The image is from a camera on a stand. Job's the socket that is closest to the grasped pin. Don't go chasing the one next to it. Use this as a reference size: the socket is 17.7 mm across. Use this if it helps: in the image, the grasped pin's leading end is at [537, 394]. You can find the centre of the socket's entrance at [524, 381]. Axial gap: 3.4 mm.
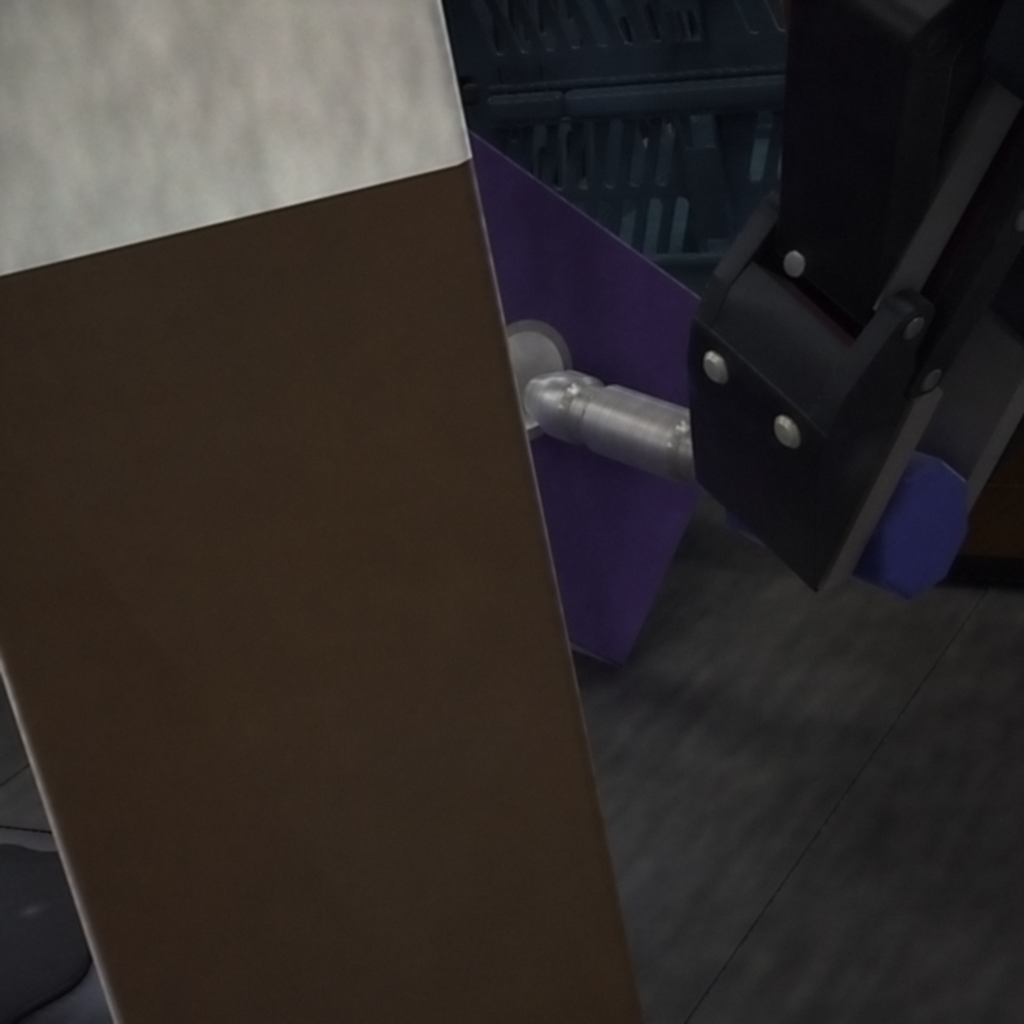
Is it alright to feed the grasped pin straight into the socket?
No. Swing the grasped pin's back end 4.3° toward the top of the picture and 5.3° nearer to the camera, pivoting on its leading end. Then slide it straight in.
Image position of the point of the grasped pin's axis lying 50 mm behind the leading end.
[746, 468]
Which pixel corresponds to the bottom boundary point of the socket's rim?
[513, 429]
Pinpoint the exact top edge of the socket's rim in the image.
[536, 332]
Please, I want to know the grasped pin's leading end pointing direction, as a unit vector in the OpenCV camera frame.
[-0.65, -0.28, 0.71]
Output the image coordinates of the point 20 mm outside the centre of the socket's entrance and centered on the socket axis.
[596, 397]
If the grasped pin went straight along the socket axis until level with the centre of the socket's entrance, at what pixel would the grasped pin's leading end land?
[525, 391]
